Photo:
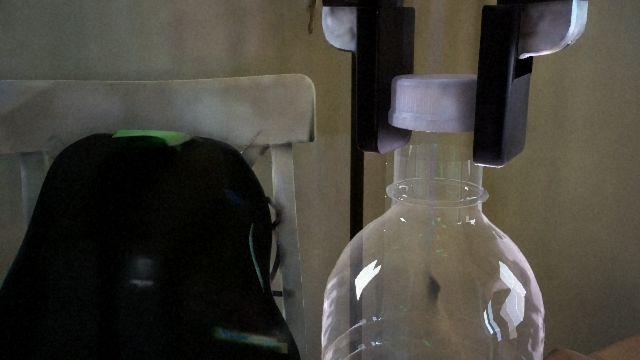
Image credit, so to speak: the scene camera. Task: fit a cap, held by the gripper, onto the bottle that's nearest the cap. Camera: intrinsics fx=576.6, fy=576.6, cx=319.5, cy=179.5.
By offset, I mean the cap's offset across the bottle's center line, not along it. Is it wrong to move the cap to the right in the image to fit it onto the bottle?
Yes
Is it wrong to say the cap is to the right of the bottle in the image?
No
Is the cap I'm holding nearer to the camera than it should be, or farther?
It's nearer than it should be.
